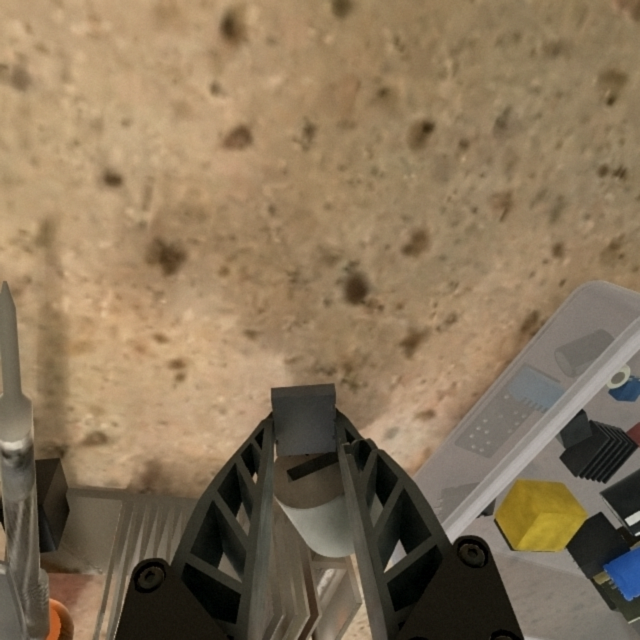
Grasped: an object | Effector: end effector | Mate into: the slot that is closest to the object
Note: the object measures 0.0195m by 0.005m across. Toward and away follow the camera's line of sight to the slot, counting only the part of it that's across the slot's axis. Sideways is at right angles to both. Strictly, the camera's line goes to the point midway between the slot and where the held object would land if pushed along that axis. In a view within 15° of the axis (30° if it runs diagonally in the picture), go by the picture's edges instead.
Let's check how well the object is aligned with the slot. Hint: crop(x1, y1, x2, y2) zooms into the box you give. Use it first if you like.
crop(220, 330, 380, 490)
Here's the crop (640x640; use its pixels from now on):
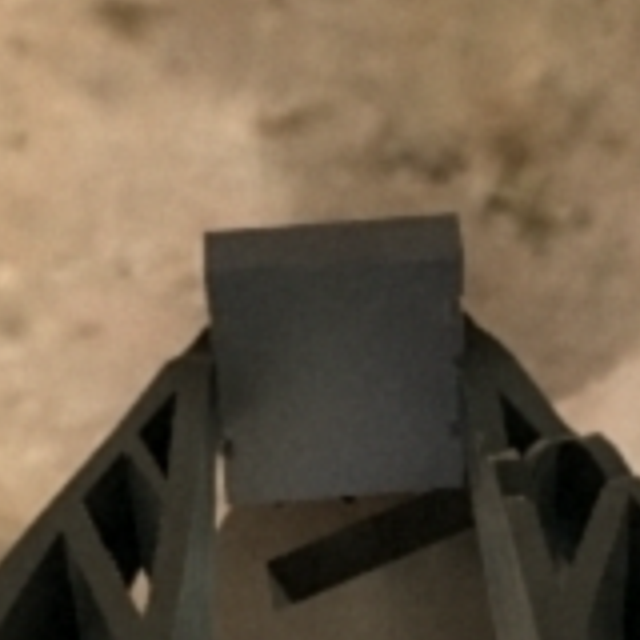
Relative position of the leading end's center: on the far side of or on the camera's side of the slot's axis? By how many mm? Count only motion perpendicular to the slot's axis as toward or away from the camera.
far side, 2.9 mm
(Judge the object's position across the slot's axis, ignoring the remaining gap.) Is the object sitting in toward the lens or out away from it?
out
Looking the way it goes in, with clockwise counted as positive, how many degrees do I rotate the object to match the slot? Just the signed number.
-6
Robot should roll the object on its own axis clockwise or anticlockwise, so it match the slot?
anticlockwise
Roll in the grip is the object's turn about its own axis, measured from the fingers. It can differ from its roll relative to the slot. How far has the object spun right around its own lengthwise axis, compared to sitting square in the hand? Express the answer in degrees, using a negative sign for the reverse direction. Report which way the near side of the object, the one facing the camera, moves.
+1
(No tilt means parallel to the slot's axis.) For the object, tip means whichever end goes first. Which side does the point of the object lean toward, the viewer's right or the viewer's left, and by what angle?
The viewer's left, 18°
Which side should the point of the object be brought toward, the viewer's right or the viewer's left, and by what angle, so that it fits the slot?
The viewer's right, 18°
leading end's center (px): (344, 499)
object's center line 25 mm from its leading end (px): (332, 275)
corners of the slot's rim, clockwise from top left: (264, 562), (482, 467), (497, 516), (273, 613)
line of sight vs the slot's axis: 44°
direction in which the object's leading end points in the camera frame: [0.02, 0.84, 0.54]
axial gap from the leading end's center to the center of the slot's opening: 3.2 mm
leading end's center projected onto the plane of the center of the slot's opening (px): (358, 523)
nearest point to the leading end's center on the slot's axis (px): (365, 515)
